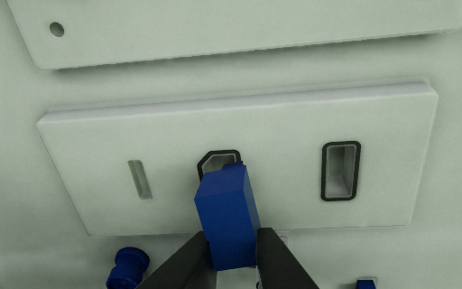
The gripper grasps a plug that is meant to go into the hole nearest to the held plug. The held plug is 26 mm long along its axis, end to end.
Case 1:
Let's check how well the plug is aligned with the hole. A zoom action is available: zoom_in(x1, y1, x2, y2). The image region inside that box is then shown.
zoom_in(150, 89, 350, 289)
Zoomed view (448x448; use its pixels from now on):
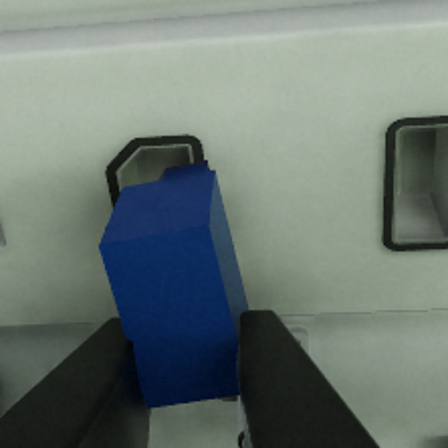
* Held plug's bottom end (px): (193, 219)
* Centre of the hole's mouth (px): (162, 203)
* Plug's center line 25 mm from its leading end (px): (177, 315)
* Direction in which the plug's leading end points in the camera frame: [0.08, -0.30, 0.95]
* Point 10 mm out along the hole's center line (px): (156, 250)
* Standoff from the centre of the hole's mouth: 2.6 mm
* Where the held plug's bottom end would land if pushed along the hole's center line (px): (193, 207)
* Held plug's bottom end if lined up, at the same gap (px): (160, 215)

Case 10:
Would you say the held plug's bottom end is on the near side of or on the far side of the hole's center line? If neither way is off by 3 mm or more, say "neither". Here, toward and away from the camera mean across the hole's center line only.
neither

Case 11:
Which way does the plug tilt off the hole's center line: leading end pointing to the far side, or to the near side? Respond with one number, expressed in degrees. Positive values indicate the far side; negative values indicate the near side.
15

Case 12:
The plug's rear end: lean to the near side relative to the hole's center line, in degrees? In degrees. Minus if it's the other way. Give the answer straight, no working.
15

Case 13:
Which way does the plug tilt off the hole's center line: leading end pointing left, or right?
Right
